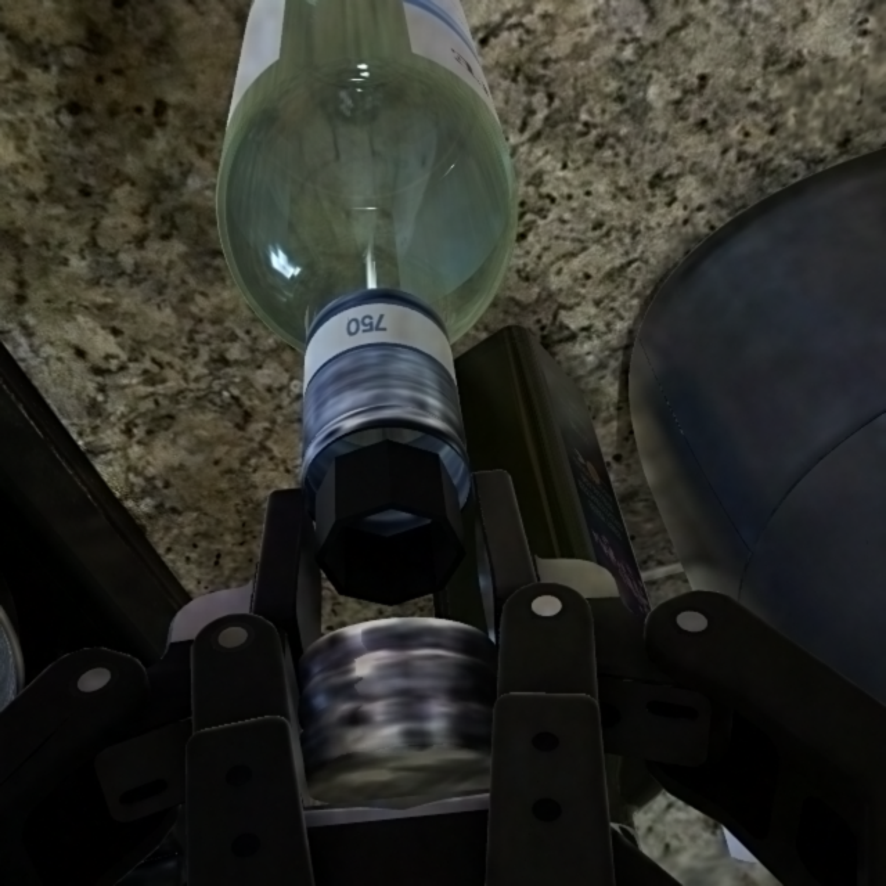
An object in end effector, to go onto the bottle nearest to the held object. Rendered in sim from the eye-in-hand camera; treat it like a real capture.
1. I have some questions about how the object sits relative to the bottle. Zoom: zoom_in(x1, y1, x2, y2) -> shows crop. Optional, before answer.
zoom_in(180, 390, 670, 880)
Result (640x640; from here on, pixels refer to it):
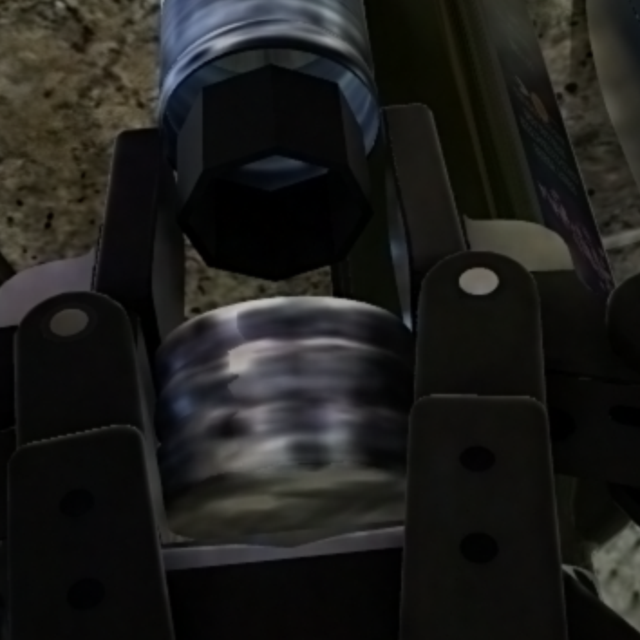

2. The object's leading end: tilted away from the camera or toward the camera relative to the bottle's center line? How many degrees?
15.0° toward

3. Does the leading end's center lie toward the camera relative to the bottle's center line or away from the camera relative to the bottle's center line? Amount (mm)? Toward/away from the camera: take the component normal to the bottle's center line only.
2.5 mm away

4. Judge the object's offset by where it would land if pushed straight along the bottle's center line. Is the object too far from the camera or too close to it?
Too far from the camera, by 2.5 mm.

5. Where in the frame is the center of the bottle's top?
(276, 216)

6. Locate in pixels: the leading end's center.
(285, 349)

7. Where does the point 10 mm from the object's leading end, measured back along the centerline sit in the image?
(290, 435)

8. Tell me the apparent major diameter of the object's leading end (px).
261

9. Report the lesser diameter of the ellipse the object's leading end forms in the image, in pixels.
101

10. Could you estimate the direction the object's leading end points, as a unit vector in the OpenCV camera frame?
[-0.08, -0.82, 0.56]

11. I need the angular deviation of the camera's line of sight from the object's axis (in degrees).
67.9

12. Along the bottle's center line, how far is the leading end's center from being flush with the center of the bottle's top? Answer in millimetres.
18.1 mm

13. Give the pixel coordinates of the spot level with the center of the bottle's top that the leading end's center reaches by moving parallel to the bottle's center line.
(277, 230)

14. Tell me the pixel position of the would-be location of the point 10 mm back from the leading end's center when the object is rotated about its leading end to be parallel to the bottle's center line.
(290, 424)
